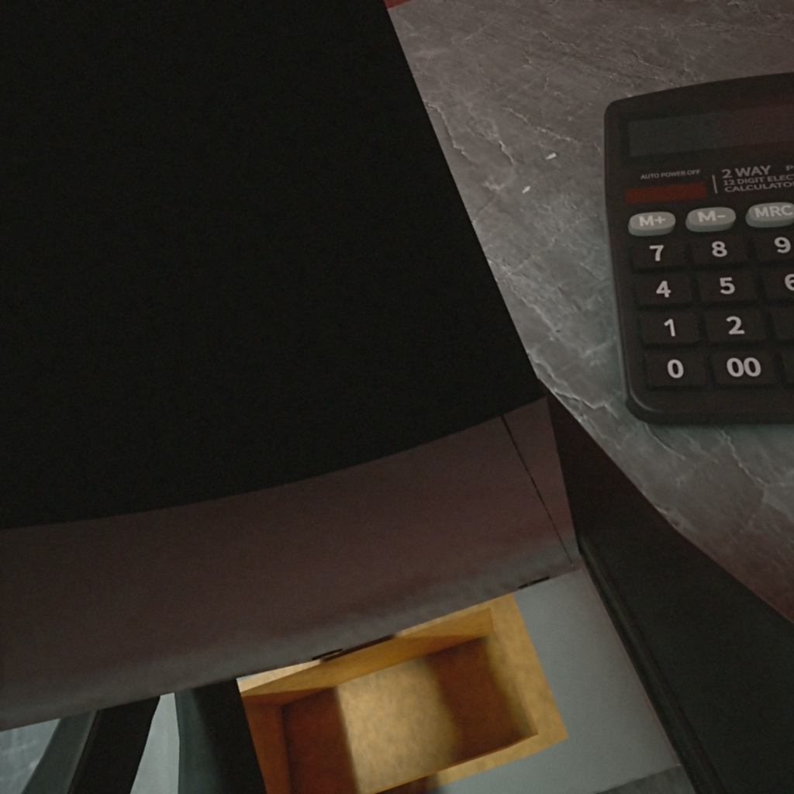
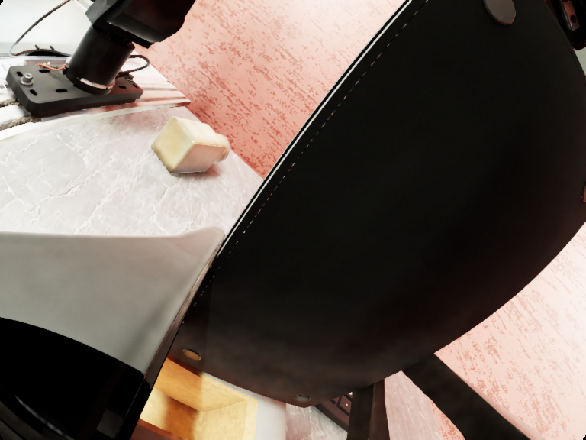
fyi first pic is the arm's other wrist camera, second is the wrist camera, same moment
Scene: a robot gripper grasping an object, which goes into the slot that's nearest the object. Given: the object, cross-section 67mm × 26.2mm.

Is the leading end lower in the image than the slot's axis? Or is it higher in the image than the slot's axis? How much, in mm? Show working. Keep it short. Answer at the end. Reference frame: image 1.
Leading end at [423, 561], slot at [371, 715]
Gap along the axis ≈ 10.4 mm
Pushed straight in, it lands at [428, 572]
Its miss has a component of 141.1 px toward the top of the picture
Scale that way ≈ 4.52 px/mm
Offset = 141.1 / 4.52 = 31.2 mm
Final answer: 31.2 mm higher
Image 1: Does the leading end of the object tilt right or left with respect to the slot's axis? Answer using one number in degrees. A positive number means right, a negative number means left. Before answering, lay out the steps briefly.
Leading end at [423, 561]
50 mm back along its center line: [334, 541]
If it were straight, that would be at [380, 477]
The difference has a component of 46.1 px left
At about 6.18 px/mm, that's 46.1 / 6.18 = 7.5 mm
Its back end leans asin(7.5 / 50) = 9° that way, so its leading end points right
Final answer: +9
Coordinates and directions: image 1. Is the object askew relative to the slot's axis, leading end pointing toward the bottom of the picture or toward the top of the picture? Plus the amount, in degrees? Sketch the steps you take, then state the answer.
Leading end at [423, 561]
50 mm back along its center line: [334, 541]
If it were straight, that would be at [380, 477]
The difference has a component of 57.8 px toward the bottom of the picture
At about 6.07 px/mm, that's 57.8 / 6.07 = 9.5 mm
Its back end leans asin(9.5 / 50) = 11° that way, so its leading end points toward the top of the picture
Final answer: 11 degrees up
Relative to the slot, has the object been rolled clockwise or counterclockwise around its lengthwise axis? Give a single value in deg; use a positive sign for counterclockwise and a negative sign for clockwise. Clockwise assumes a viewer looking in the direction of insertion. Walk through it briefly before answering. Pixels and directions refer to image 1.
Across its leading end, its midline runs from [407, 510] to [440, 617]
Matched to the slot, that would run from [406, 511] to [441, 616]
So it's rolled about 1° clockwise
Final answer: -1
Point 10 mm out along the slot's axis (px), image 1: [360, 714]
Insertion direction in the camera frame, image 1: [0.18, 0.53, 0.83]
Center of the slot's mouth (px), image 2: [171, 396]
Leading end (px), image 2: [244, 360]
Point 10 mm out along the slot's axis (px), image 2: [183, 391]
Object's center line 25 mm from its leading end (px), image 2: [274, 340]
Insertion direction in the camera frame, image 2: [-0.72, 0.63, 0.29]
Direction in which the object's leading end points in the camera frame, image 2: [-0.57, 0.68, 0.47]
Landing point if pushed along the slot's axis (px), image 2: [230, 367]
